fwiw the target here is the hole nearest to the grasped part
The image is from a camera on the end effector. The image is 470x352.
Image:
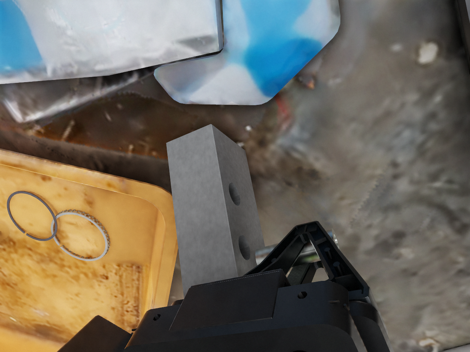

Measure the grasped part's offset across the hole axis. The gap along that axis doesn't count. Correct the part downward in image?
No
